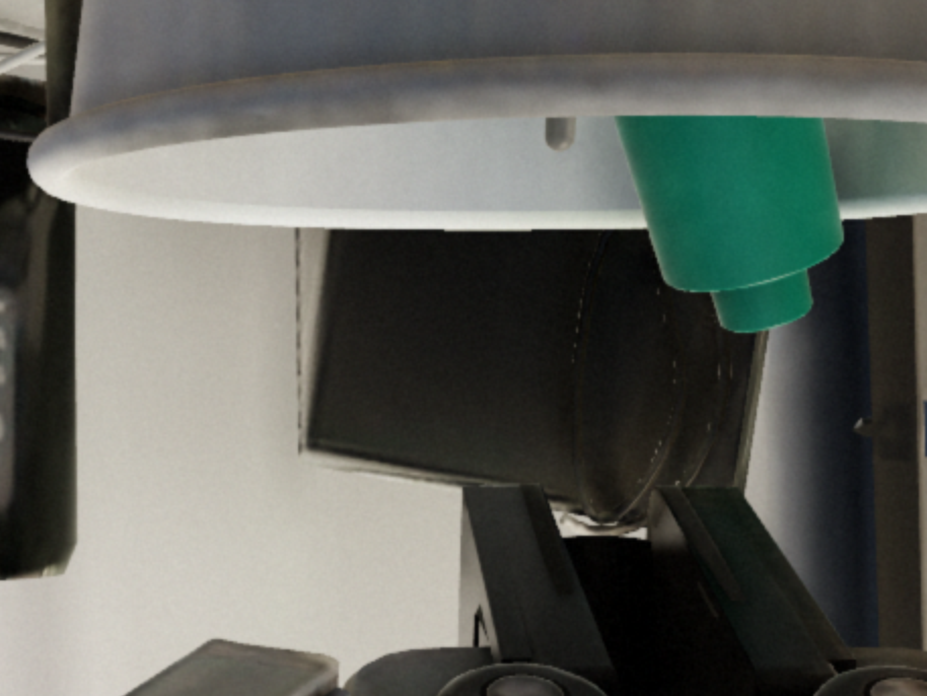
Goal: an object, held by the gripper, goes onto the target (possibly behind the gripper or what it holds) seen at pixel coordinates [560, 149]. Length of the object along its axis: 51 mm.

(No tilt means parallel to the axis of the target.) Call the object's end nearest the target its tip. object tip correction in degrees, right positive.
2
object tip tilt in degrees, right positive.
-2
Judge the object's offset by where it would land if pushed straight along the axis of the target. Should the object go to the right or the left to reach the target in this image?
The left
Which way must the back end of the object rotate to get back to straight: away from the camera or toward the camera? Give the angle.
Away from the camera, 18°
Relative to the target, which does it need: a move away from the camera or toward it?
toward
